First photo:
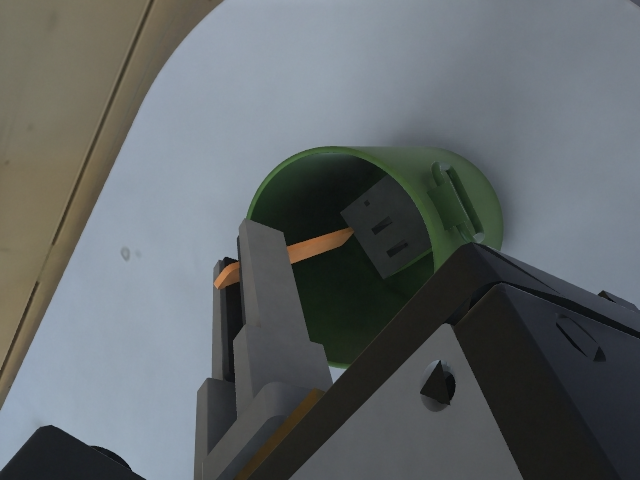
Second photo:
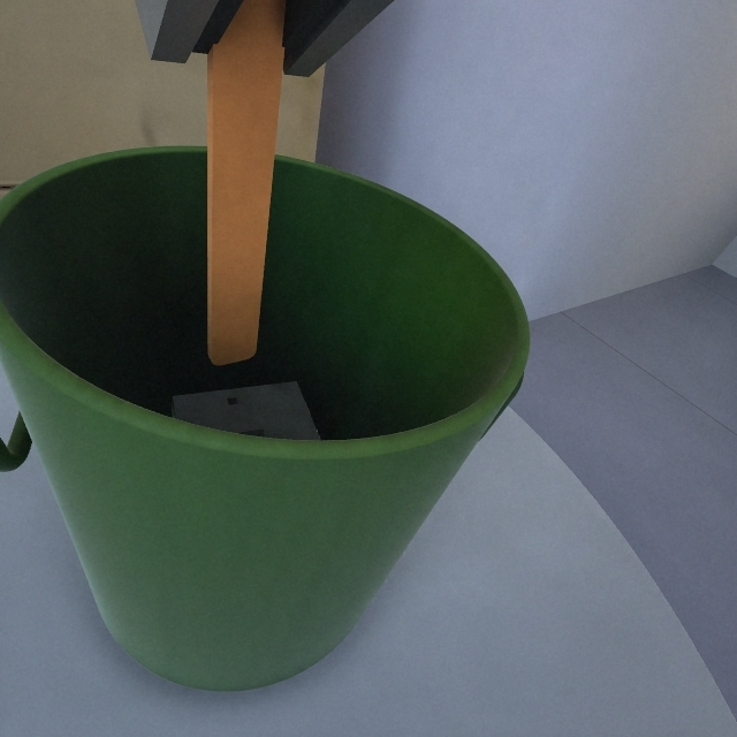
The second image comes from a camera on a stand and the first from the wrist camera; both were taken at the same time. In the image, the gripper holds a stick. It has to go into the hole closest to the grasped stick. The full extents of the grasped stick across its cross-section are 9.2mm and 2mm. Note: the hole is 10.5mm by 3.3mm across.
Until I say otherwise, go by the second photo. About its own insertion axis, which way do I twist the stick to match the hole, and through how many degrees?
Clockwise, through 9.8 degrees.
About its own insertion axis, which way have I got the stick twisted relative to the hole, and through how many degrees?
Counterclockwise, through 9.8 degrees.
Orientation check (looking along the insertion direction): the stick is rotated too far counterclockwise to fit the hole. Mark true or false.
True
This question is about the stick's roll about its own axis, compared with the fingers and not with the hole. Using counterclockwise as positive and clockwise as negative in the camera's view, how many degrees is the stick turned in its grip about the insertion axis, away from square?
-3.7°
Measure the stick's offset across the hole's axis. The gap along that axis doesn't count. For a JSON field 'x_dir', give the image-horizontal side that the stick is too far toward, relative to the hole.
left
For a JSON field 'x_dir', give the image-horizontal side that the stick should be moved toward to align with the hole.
right
